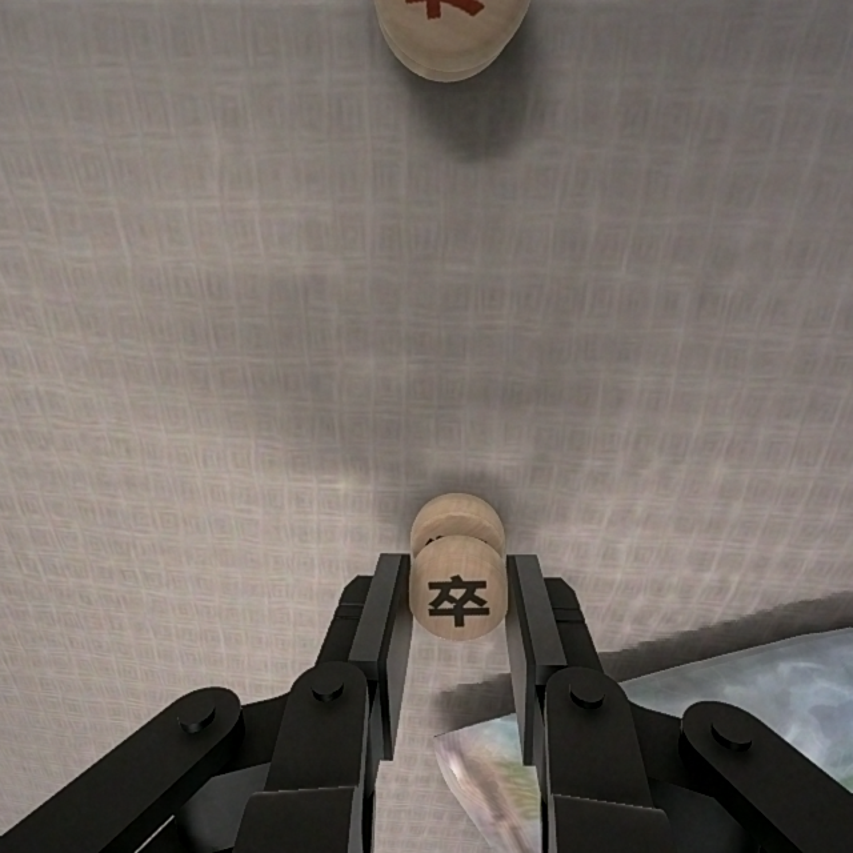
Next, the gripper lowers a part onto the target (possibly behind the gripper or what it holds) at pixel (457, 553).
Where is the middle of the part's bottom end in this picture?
(458, 574)
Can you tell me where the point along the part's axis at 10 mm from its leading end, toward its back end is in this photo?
(458, 599)
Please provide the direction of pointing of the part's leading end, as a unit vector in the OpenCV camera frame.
[0.07, -0.30, 0.95]
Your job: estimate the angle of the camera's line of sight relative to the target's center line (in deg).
39.5°
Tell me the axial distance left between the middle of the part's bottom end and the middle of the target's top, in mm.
4.4 mm
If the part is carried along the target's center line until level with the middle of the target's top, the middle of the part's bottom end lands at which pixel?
(458, 563)
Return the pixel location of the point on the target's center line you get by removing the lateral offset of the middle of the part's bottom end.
(456, 564)
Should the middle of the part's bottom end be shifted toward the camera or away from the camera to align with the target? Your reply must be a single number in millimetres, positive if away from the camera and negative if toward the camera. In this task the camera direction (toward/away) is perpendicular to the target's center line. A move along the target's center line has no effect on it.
-3.2
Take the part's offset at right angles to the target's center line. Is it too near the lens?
No
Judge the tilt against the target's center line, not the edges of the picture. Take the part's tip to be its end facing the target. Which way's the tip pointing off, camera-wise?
Away from the camera.
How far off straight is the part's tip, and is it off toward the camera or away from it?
8.6°, away from the camera
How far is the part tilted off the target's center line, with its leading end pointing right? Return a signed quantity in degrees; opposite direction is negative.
-0.2
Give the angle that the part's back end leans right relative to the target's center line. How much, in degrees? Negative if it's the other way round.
+0.2
